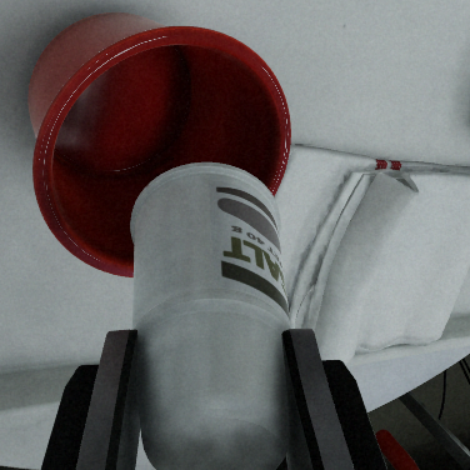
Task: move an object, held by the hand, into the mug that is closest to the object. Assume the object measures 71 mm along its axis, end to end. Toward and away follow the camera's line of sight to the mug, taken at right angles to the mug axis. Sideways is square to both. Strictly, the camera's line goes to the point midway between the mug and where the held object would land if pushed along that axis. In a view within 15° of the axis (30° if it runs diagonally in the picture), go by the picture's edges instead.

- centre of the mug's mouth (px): [176, 166]
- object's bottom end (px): [205, 225]
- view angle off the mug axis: 32°
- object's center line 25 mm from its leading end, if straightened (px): [244, 271]
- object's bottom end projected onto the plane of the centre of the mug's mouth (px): [177, 192]

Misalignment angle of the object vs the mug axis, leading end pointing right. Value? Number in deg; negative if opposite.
+22

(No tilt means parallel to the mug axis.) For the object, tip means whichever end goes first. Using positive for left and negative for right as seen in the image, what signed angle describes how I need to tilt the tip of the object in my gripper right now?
22°

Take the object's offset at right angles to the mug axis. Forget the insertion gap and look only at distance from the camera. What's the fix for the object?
Move it toward the camera.
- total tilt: 24°
